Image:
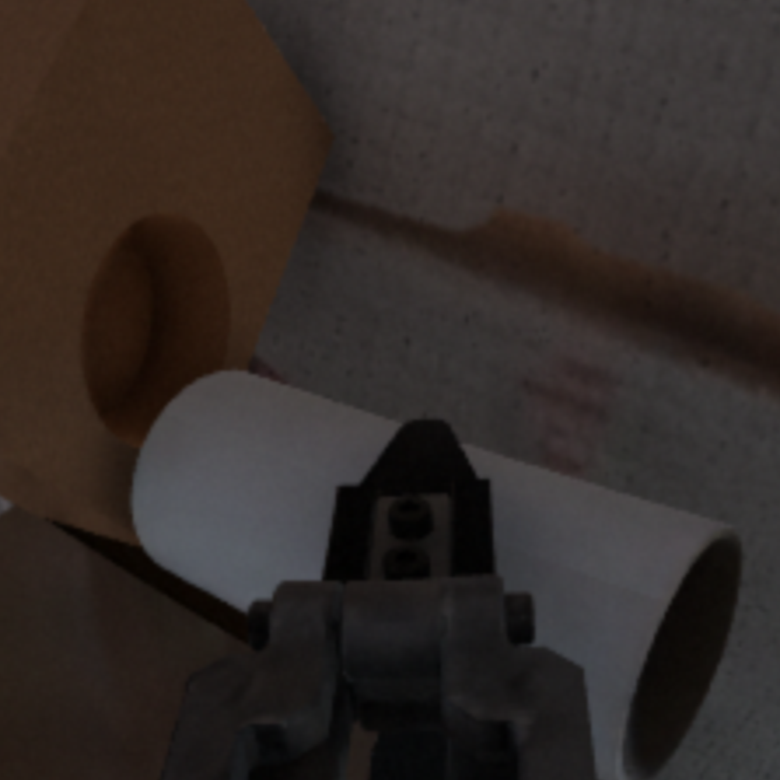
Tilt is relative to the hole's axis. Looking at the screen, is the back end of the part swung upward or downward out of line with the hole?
downward

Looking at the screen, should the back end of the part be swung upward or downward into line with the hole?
upward

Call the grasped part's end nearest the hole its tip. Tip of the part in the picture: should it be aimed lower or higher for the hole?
lower

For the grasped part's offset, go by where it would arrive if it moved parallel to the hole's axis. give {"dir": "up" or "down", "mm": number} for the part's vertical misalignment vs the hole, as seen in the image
{"dir": "down", "mm": 25.2}

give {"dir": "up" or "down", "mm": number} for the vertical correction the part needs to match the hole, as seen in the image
{"dir": "up", "mm": 25.2}

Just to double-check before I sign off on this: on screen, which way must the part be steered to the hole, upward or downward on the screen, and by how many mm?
Upward, 25.2 mm

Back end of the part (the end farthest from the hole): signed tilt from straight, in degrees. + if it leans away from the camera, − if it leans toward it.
-9°

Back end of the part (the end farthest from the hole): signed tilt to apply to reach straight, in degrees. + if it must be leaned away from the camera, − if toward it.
9°

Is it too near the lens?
No

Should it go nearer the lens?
Yes
